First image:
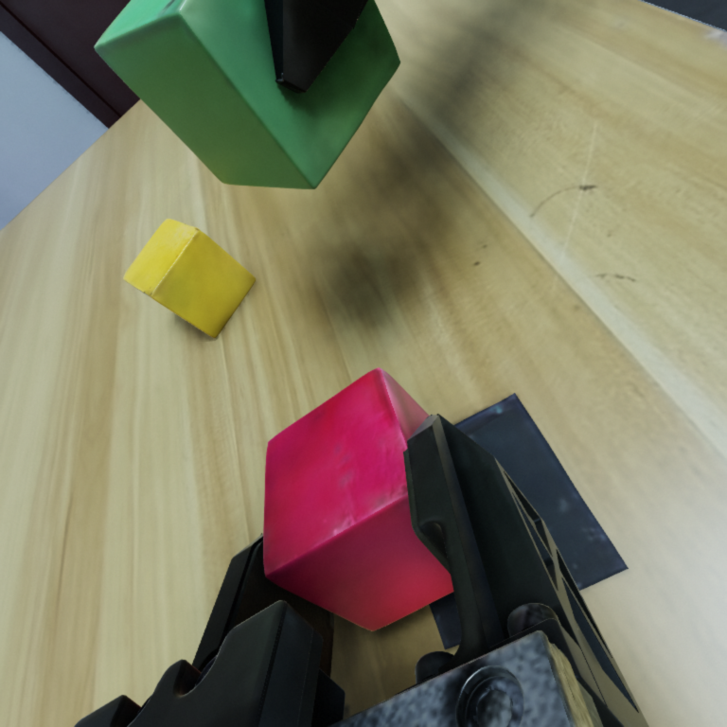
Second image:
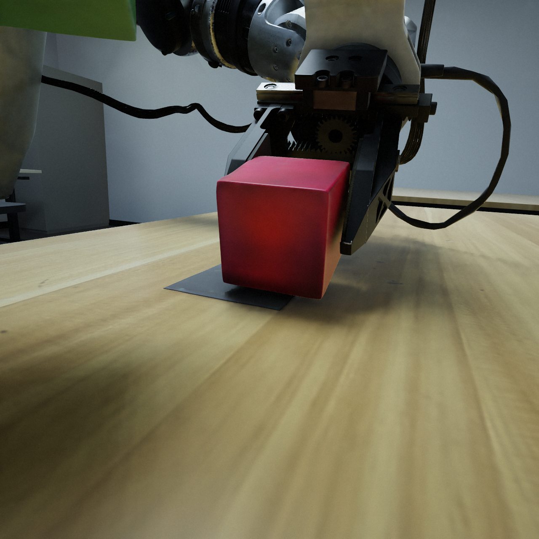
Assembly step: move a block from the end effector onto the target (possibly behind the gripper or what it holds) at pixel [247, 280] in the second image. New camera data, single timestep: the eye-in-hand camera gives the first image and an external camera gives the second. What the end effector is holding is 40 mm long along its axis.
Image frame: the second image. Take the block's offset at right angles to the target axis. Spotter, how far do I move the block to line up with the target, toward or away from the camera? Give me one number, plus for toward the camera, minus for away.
-5.7 mm
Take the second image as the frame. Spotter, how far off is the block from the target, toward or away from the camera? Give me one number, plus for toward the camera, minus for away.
+5.7 mm
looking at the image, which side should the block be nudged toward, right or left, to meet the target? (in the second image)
left
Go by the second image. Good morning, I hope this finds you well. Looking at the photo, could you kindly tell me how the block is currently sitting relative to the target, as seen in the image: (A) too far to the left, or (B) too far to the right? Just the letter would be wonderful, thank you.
B
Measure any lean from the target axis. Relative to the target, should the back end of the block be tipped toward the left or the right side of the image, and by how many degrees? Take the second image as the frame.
Toward the right side, 4 degrees
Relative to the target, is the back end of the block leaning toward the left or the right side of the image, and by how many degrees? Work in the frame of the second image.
Toward the left side, 4 degrees
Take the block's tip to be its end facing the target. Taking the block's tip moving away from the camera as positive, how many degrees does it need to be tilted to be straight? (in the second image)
-15°
